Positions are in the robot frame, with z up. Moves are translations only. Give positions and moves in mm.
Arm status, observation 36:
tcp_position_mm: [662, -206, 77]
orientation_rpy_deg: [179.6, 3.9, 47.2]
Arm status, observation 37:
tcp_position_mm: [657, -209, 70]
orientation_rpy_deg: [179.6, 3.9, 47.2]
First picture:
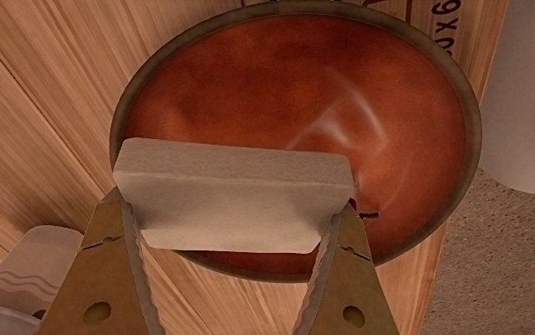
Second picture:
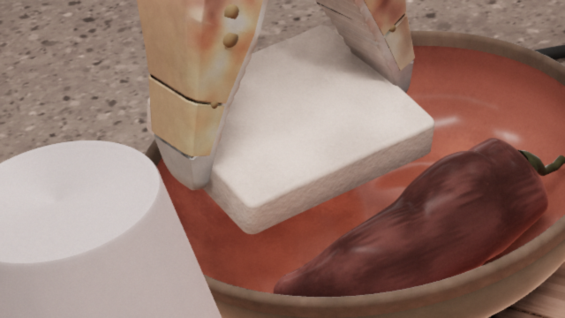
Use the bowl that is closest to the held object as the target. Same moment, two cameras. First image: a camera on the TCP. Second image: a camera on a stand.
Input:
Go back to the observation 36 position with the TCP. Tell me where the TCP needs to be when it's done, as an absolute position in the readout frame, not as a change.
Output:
[662, -206, 77]
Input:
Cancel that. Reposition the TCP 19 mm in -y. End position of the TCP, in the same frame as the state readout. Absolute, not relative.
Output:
[657, -228, 70]
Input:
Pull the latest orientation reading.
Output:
[179.6, 3.9, 47.2]
